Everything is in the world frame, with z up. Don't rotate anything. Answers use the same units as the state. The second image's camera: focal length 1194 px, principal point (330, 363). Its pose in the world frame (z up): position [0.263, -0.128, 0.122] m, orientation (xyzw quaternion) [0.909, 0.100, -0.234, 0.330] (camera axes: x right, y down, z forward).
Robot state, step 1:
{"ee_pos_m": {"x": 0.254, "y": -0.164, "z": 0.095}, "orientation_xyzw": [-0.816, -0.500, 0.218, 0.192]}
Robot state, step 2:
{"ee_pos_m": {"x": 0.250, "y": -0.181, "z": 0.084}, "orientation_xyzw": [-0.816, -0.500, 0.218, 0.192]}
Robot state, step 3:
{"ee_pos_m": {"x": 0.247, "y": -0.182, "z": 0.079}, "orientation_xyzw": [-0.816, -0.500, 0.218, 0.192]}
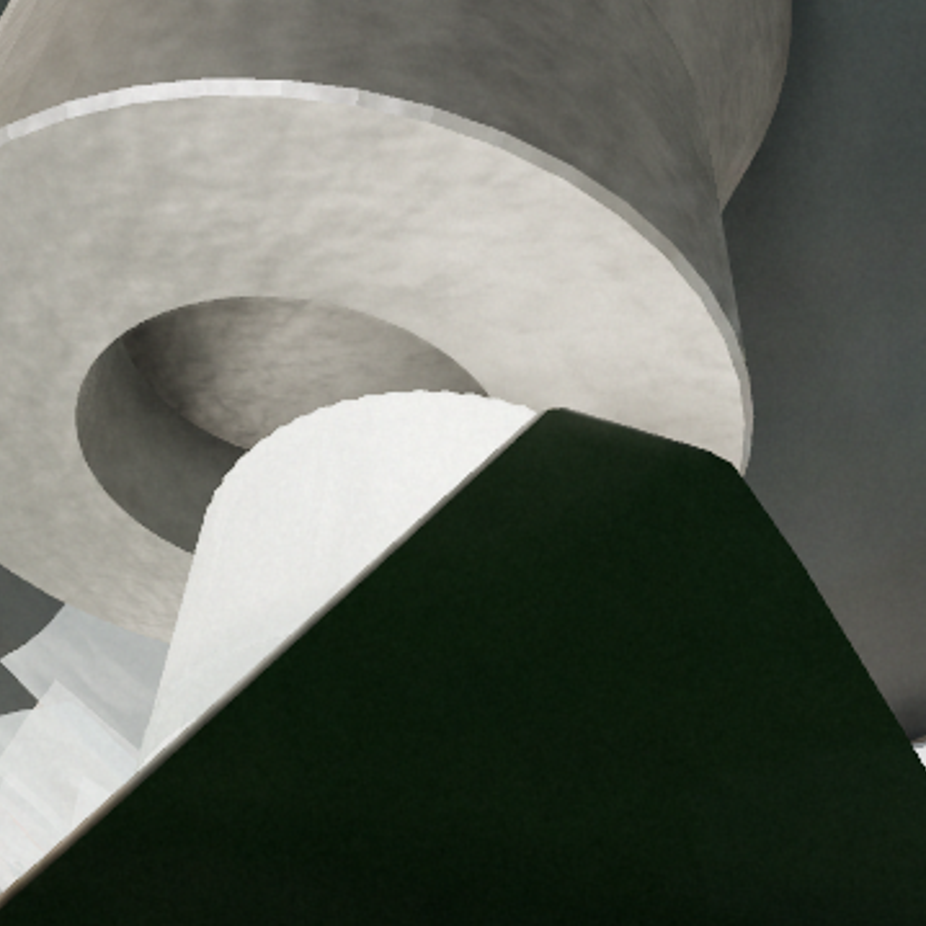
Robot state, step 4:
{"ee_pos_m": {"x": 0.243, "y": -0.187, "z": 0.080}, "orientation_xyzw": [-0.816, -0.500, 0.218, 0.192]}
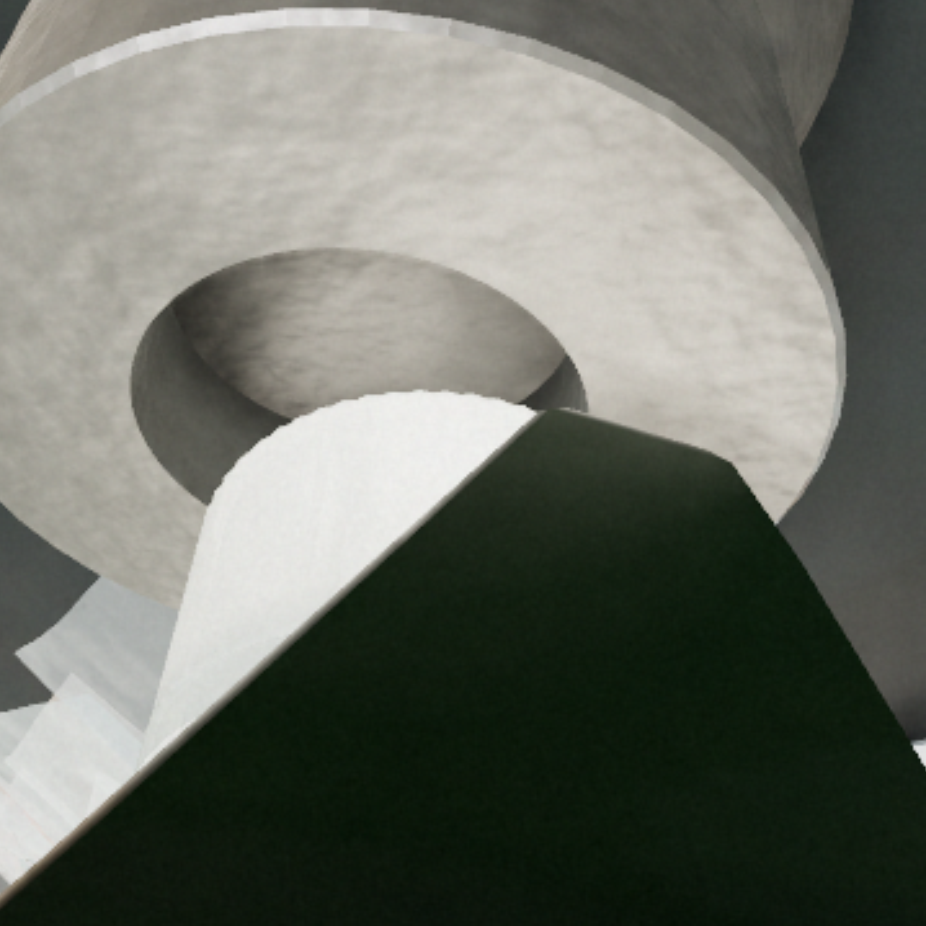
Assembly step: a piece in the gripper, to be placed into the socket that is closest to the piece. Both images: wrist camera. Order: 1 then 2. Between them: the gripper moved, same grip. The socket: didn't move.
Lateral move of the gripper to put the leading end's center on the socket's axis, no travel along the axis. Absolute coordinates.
{"x": 0.238, "y": -0.185, "z": 0.083}

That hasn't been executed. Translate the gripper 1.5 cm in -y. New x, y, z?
{"x": 0.243, "y": -0.202, "z": 0.080}

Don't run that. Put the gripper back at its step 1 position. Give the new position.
{"x": 0.254, "y": -0.164, "z": 0.095}
